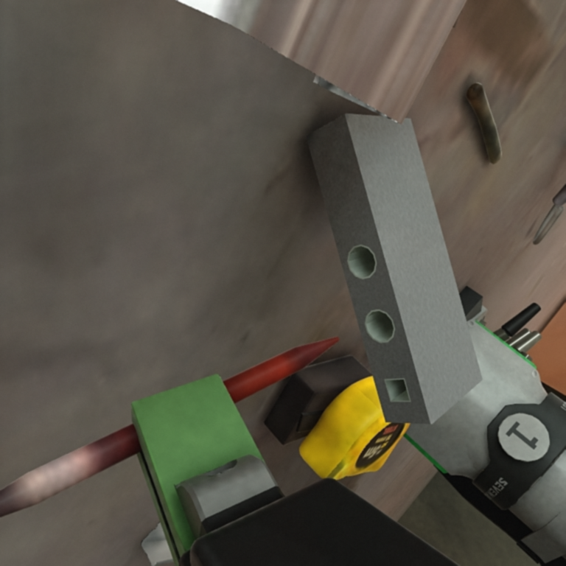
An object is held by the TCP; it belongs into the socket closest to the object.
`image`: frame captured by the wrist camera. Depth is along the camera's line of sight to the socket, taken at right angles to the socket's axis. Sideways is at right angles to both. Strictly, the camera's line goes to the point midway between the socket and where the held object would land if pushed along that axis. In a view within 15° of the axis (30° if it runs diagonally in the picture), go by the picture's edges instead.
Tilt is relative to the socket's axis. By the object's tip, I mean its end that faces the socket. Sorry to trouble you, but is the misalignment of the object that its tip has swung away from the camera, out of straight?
No
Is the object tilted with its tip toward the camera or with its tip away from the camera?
It's tilted 11° with its tip toward the camera.
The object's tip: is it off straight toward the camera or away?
Toward, by 11°.
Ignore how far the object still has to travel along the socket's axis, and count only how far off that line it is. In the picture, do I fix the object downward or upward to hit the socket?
Fix it downward in the picture.
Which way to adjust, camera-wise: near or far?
Near.
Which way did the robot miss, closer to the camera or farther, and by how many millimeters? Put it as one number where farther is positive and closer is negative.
+2.4 mm
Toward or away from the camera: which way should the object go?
Toward the camera
